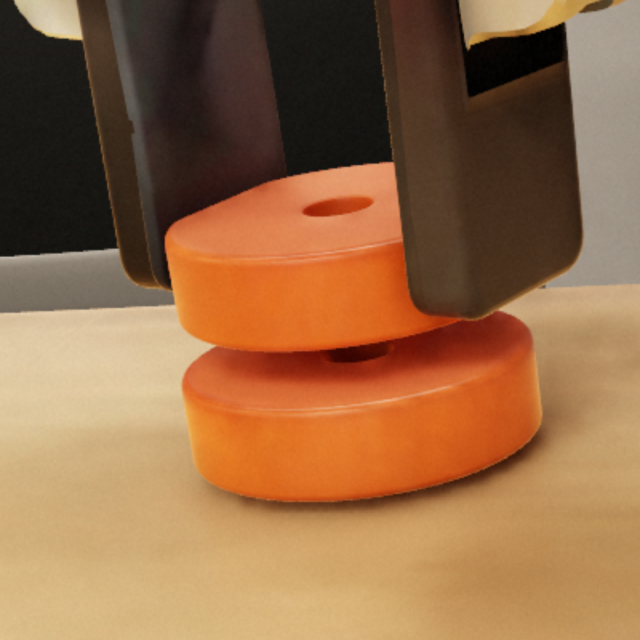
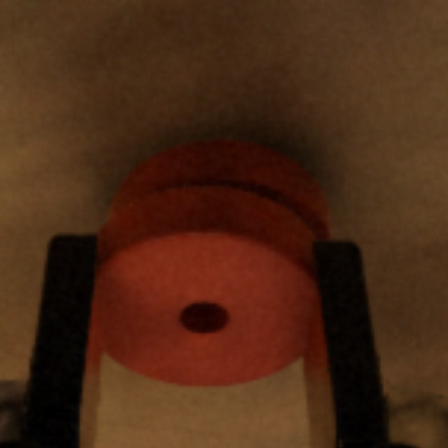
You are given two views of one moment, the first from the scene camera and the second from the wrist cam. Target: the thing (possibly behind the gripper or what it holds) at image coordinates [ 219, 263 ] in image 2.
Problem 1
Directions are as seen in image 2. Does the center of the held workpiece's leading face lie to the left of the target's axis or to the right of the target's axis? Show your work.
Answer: Leading end at (205, 267), target at (219, 263)
Gap along the axis ≈ 4.4 mm
Pushed straight on, it lands at (205, 247)
Its miss has a component of 14.0 px to the left
Scale that way ≈ 6.25 px/mm
Offset = 14.0 / 6.25 = 2.2 mm
=> Left

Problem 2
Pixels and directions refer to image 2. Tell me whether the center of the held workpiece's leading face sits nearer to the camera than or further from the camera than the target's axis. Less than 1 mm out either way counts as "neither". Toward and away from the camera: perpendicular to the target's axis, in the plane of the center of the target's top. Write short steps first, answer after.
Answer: Image 2: leading end at (205, 267), target at (219, 263)
Image 1: leading end at (353, 299), target at (356, 351)
Let g be the gap along the axis, d the offset away from image 2's camera, and s the offset to the right in image 2
s ≈ -2.2 mm
In image 2 it looks 0.6 mm out along the axis: 0.73 g + 0.69 d + 0.01 s = 0.6
In image 1 it looks 5.4 mm out along the axis: 0.96 g - 0.22 d - 0.17 s = 5.4
Solving: g = 4.4 mm, d = -3.7 mm
=> Nearer

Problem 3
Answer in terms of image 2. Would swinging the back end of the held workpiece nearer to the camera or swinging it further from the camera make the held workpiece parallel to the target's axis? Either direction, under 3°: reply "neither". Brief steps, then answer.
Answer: If it were straight, the held workpiece would be seen about 47° from end-on
It's seen about 48° from end-on
Its back end leans 48 - 47 = 1° further from the camera, so its leading end points nearer to the camera
=> neither
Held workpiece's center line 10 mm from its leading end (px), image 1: (339, 207)
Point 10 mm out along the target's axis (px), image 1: (343, 258)
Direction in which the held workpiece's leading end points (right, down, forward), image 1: [0.14, 0.93, 0.35]
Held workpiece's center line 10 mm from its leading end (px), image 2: (204, 316)
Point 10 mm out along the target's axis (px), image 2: (219, 310)
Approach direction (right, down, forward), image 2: [0.03, -0.77, 0.64]
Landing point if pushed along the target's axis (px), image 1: (358, 339)

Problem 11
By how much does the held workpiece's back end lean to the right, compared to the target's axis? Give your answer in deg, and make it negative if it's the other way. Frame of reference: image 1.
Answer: -1
